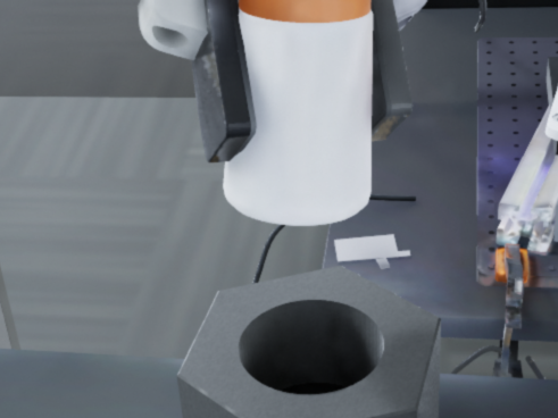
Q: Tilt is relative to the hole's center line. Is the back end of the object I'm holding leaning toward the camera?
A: No.
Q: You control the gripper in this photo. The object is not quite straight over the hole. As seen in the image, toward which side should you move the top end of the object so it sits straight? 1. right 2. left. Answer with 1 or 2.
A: 2
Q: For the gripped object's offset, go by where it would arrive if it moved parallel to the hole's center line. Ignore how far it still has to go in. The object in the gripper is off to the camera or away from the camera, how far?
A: Away from the camera, 8.3 mm.
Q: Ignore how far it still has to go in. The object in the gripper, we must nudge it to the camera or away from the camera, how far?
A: To the camera, 8.3 mm.
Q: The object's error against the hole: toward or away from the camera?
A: Away
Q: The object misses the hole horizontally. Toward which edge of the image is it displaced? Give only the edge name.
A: left
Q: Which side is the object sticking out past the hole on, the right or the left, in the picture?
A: left
